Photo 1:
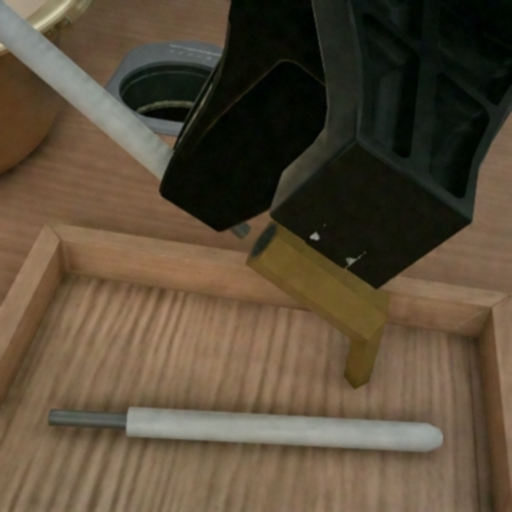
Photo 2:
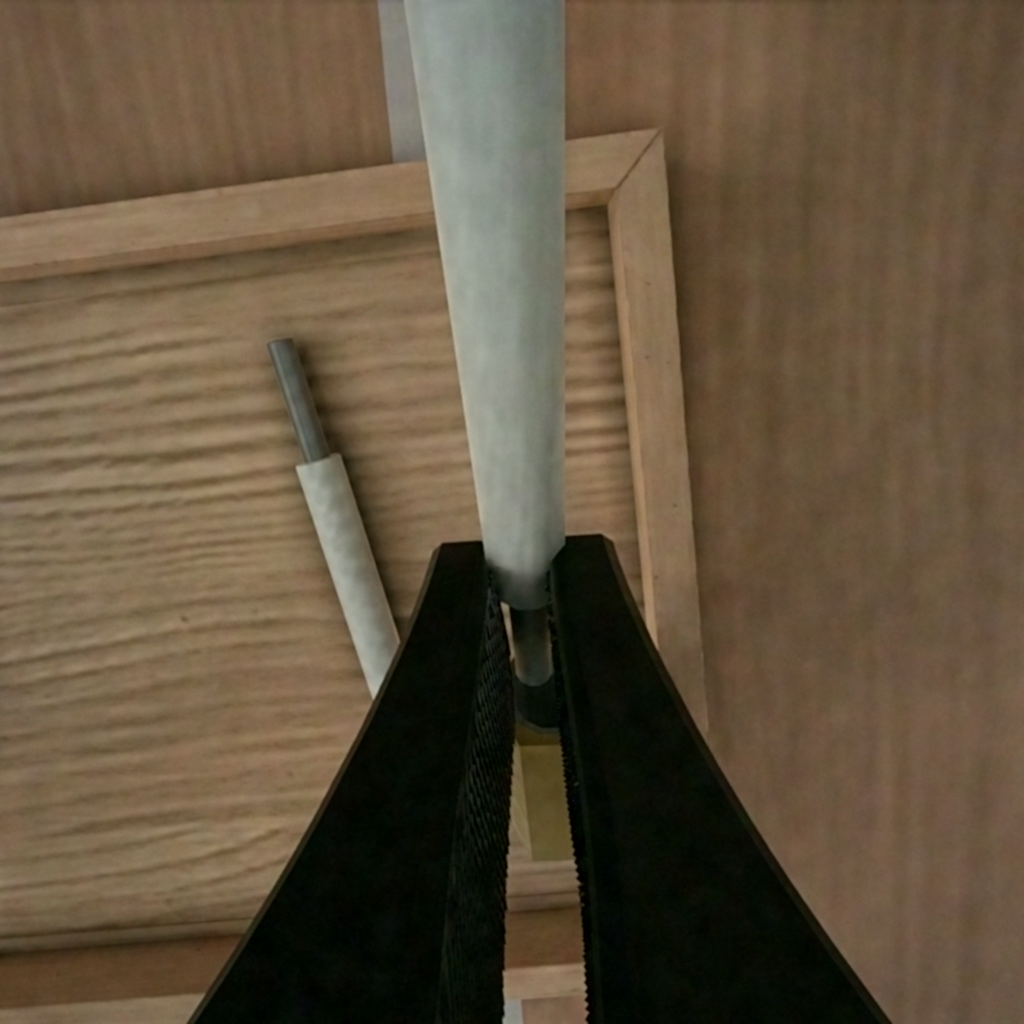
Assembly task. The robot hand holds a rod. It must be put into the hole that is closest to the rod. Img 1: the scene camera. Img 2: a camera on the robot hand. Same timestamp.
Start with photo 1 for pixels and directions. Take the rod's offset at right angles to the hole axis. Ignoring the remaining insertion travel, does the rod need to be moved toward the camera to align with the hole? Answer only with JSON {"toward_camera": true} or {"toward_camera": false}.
{"toward_camera": false}
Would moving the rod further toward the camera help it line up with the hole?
No
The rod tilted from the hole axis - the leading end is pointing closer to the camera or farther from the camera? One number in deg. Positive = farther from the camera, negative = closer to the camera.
+4
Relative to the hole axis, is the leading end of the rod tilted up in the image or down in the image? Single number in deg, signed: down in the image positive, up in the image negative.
+5
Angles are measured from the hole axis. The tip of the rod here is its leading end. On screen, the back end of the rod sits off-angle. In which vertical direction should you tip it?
Down
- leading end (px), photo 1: [245, 233]
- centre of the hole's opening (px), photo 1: [263, 240]
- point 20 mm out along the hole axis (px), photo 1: [207, 199]
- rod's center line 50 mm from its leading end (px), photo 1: [105, 111]
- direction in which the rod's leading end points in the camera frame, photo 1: [0.71, 0.61, 0.34]
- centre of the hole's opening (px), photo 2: [550, 694]
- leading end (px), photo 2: [534, 670]
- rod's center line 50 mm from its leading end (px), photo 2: [513, 384]
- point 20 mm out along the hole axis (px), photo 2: [546, 605]
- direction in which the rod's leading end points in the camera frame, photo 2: [0.06, 0.61, 0.79]
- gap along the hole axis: 6.0 mm
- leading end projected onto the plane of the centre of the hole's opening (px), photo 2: [535, 694]
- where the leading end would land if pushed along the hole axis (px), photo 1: [262, 245]
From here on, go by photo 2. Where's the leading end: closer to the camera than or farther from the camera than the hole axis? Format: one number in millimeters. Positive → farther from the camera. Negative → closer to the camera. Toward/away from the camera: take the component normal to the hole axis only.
+0.2
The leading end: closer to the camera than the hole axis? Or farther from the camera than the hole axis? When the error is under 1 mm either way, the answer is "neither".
neither
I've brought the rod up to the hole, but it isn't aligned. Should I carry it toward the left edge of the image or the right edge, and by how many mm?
The right edge, 2.0 mm
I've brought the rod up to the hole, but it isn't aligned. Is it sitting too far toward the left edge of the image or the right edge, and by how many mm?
The left edge, 2.0 mm
